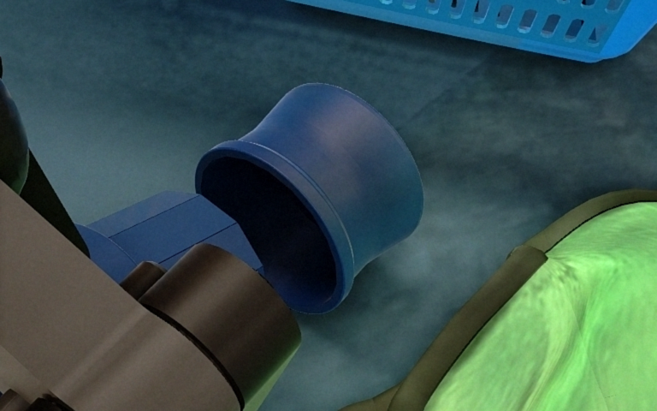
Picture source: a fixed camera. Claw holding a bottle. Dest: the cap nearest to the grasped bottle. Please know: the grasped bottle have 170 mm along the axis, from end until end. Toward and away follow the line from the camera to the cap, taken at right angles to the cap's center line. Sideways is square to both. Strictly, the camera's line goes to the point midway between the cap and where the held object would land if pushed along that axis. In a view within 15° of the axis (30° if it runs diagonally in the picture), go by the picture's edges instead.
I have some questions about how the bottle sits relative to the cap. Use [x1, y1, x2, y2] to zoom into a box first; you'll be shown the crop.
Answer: [30, 20, 400, 390]
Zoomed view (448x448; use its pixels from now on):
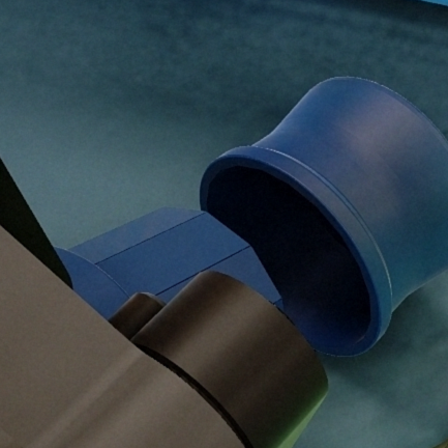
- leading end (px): (202,311)
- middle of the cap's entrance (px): (285,260)
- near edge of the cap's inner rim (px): (331,222)
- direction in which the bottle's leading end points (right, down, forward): [0.57, -0.32, 0.76]
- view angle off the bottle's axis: 50 degrees

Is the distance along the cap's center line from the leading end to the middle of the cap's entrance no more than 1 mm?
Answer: no
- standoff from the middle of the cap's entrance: 20 mm
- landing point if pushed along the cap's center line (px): (274,251)

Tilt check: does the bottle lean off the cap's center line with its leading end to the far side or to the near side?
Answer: far side

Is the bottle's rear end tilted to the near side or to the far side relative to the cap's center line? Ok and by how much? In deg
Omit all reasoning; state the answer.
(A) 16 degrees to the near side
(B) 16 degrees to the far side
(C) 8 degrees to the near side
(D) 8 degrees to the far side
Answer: A

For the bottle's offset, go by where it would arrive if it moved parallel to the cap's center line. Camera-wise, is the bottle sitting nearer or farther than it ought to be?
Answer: farther

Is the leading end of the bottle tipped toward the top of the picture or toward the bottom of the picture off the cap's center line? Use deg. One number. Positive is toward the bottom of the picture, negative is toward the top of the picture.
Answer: 8

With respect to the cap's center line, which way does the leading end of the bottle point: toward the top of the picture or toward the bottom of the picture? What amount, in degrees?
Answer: 8 degrees down
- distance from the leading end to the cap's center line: 3 mm
